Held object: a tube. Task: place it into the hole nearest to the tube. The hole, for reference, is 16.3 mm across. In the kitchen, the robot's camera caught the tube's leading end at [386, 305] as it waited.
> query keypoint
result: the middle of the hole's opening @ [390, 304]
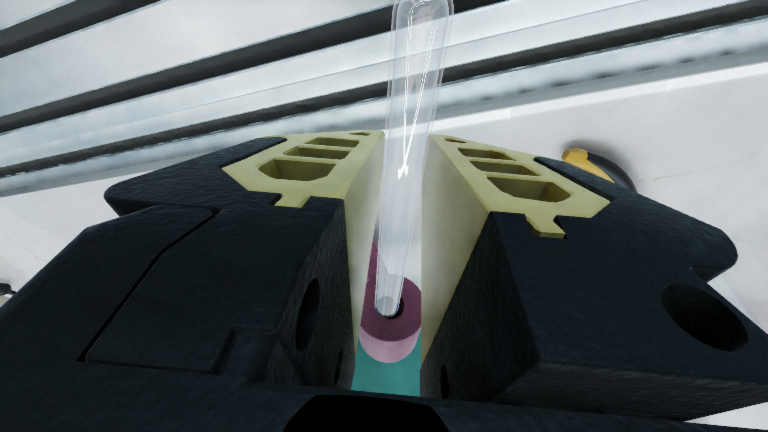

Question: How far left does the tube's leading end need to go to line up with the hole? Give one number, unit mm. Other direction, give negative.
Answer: -2
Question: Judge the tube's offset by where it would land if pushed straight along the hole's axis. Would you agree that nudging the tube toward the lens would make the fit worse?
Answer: Yes
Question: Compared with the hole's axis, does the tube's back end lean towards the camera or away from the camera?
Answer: Away
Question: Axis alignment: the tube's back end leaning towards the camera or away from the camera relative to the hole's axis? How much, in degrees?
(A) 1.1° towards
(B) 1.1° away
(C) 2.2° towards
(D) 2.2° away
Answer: D
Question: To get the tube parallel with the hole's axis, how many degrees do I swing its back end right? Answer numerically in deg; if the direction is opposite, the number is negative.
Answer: -1.5
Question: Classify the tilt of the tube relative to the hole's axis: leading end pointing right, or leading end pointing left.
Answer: Left
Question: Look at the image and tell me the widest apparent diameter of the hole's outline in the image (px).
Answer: 28
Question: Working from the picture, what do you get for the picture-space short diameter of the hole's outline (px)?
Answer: 27
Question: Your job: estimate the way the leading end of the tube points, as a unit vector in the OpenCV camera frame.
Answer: [-0.05, 0.67, 0.74]
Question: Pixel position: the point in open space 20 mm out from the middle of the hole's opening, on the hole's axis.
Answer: [391, 289]
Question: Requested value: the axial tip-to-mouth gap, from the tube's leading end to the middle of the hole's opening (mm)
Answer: 2
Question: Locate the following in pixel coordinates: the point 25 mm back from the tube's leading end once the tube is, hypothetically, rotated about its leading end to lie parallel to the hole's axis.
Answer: [387, 285]
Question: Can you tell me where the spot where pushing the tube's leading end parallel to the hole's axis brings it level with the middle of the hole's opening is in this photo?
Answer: [386, 307]
